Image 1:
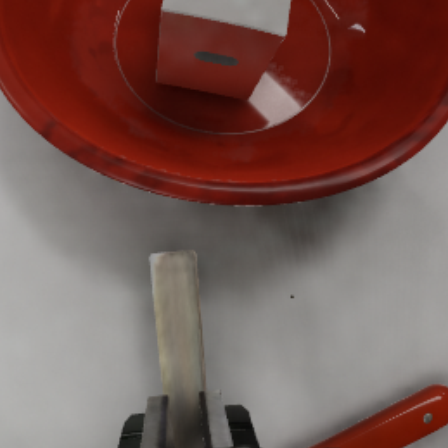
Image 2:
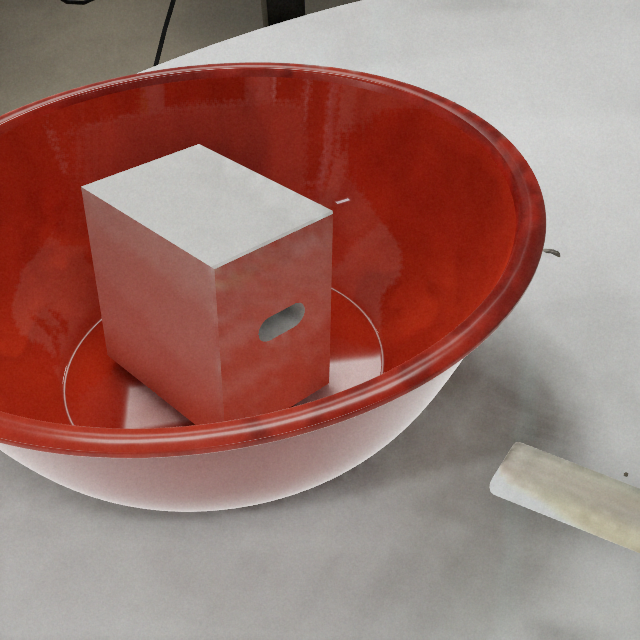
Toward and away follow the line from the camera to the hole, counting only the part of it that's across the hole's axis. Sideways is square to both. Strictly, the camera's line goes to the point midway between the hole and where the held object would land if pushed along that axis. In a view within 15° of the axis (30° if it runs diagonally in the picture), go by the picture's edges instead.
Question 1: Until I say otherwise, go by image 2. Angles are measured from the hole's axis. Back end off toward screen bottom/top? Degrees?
Toward screen top, 11°

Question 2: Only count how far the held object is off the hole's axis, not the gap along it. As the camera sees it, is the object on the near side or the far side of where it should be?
the near side

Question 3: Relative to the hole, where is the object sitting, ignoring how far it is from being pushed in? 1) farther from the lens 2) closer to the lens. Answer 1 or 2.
2

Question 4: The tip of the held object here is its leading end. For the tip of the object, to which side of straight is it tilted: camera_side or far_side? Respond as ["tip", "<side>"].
["tip", "camera_side"]

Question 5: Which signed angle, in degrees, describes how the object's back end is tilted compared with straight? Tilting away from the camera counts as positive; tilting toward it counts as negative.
+9°
